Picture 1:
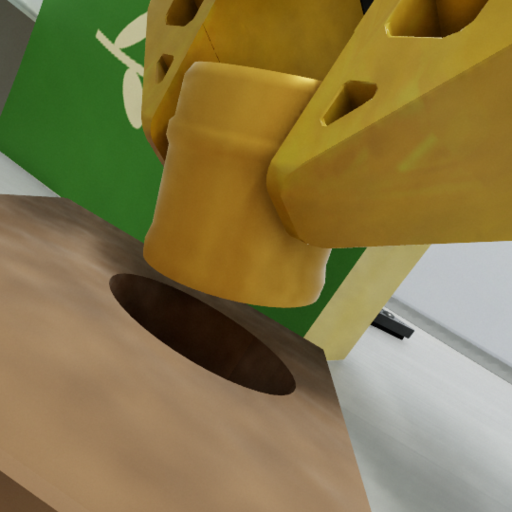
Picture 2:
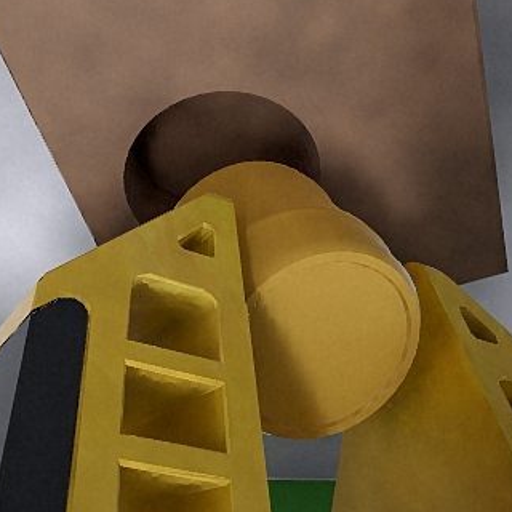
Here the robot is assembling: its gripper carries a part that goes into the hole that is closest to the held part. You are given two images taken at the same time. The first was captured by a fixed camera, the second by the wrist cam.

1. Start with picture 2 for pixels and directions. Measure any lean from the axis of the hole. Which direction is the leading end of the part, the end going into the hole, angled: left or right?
left
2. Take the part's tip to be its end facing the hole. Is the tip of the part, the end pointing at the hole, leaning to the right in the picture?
No
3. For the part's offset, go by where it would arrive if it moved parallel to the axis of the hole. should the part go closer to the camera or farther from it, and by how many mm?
closer to the camera, 9.1 mm
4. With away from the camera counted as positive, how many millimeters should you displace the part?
-9.1 mm
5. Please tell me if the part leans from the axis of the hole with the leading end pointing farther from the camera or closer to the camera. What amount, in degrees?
Farther, 11.0°
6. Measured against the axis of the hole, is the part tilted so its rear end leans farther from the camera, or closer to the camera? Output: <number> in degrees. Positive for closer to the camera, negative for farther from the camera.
11.0
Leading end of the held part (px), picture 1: (229,269)
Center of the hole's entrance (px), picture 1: (202,328)
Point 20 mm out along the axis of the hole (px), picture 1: (262,229)
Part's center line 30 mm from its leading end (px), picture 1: (274,104)
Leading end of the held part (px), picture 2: (249,248)
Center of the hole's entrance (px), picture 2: (222,180)
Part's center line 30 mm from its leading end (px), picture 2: (313,334)
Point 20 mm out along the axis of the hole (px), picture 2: (232,246)
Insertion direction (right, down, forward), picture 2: [-0.07, -0.51, 0.86]
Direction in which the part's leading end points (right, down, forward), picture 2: [-0.26, -0.30, 0.92]
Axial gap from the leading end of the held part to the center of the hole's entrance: 10.0 mm
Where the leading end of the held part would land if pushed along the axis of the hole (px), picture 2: (243,216)
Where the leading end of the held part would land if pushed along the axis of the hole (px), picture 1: (203,313)
